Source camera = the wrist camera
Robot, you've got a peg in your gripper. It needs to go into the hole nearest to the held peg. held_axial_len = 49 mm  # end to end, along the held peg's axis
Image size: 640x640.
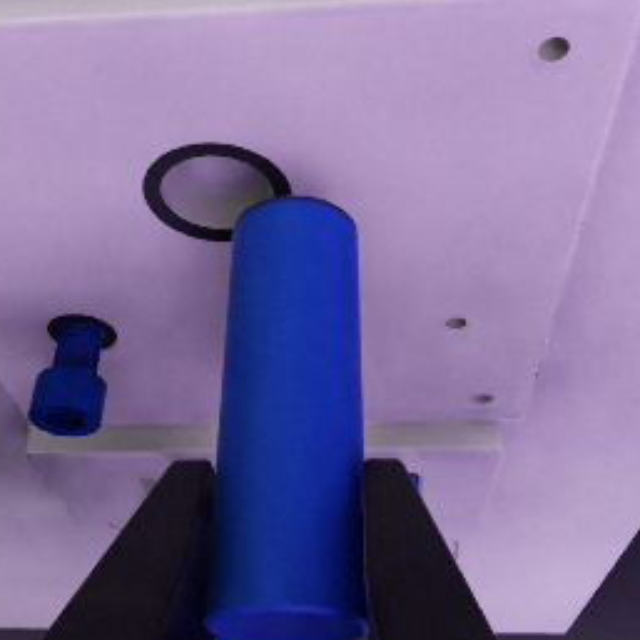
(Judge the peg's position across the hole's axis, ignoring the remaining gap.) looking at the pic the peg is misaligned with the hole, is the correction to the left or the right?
to the left

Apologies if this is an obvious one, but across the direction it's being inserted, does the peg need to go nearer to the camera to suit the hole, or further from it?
further

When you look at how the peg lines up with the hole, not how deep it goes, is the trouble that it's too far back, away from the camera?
No

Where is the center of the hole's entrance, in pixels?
(217, 195)

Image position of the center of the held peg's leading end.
(295, 233)

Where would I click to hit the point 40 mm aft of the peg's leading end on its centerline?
(288, 538)

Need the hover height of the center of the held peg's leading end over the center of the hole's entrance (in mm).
14.8 mm

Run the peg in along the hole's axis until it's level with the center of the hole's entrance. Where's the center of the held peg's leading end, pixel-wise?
(298, 150)

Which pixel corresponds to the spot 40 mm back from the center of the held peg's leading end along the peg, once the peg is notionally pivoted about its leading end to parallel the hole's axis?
(285, 537)

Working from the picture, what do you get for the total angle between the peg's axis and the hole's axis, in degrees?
1 degree
